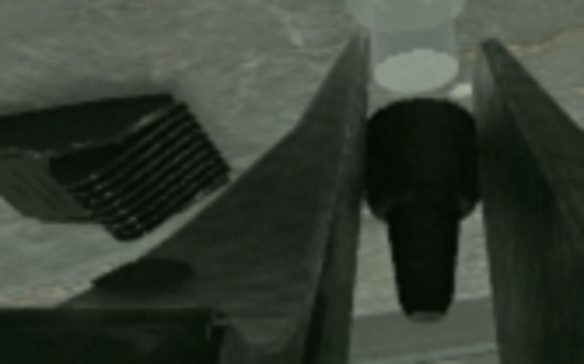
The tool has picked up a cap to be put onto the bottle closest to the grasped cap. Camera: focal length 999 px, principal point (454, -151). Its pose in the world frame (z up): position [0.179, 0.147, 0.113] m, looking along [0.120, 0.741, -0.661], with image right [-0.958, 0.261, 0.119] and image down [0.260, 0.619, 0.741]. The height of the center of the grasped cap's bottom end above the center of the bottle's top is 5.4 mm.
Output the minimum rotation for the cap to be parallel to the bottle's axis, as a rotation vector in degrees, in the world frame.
[-2, -4, 0]
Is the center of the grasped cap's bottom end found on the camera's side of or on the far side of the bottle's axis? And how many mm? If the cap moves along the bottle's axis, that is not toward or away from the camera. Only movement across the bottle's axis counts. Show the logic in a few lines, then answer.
Leading end at (420, 124), bottle at (416, 72)
Gap along the axis ≈ 5.4 mm
Pushed straight on, it lands at (417, 88)
Its miss has a component of 16.6 px away from the camera
Scale that way ≈ 3.51 px/mm
Offset = 16.6 / 3.51 = 4.7 mm
So: Far side, 4.7 mm
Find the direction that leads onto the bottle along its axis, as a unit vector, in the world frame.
[0.00, 0.00, -1.00]
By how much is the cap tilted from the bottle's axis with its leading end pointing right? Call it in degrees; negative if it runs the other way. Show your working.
Leading end at (420, 124)
20 mm back along its center line: (425, 271)
If it were straight, that would be at (436, 271)
The difference has a component of 11.0 px left
At about 8.01 px/mm, that's 11.0 / 8.01 = 1.4 mm
Its back end leans asin(1.4 / 20) = 4° that way, so its leading end points right
So: 4
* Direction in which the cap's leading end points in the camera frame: [-0.05, -0.74, 0.68]
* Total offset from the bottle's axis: 4.7 mm
